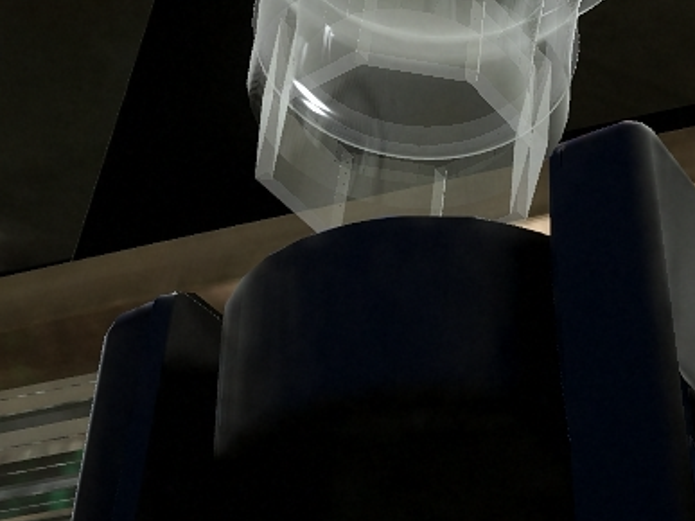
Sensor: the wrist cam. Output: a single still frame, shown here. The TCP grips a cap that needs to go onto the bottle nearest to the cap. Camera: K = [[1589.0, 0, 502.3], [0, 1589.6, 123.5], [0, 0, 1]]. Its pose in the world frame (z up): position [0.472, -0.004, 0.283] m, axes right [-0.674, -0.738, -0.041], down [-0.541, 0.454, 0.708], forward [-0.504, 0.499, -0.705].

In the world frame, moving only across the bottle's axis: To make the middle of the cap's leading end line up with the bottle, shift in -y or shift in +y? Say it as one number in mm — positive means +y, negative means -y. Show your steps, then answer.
Move right ≈ -3.8 mm, along [-0.75, -0.66, 0.00]
Move away from the camera ≈ 1.0 mm, along [-0.66, 0.75, 0.00]
y: -3.8 × -0.66 + 1.0 × 0.75 = 3.3 mm
Answer: 3.3

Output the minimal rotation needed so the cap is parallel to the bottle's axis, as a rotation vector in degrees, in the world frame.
[1, 7, 0]

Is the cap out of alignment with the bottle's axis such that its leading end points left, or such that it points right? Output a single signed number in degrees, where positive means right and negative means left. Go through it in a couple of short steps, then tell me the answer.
Leading end at (429, 330)
10 mm back along its center line: (428, 454)
If it were straight, that would be at (418, 446)
The difference has a component of 11.5 px right
At about 14.41 px/mm, that's 11.5 / 14.41 = 0.8 mm
Its rear end leans asin(0.8 / 10) = 5° that way, so its leading end points left
Answer: -5

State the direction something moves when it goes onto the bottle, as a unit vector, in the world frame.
[0.00, 0.00, -1.00]

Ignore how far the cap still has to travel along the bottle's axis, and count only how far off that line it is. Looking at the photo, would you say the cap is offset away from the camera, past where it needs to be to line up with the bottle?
No

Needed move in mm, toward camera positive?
-1.0 mm

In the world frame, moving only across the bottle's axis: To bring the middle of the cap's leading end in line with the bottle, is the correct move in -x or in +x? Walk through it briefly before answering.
Move right ≈ -3.8 mm, along [-0.75, -0.66, 0.00]
Move away from the camera ≈ 1.0 mm, along [-0.66, 0.75, 0.00]
x: -3.8 × -0.75 + 1.0 × -0.66 = 2.2 mm
Answer: +x

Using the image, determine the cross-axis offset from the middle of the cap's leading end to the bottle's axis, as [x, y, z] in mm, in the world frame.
[2.2, 3.2, 0.0]

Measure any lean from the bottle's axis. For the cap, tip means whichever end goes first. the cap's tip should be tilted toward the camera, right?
no
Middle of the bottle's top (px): (397, 162)
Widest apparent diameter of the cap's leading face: 409 px
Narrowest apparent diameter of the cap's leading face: 214 px
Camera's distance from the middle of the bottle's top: 13.0 cm
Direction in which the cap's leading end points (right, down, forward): [-0.03, -0.78, 0.62]
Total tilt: 7°
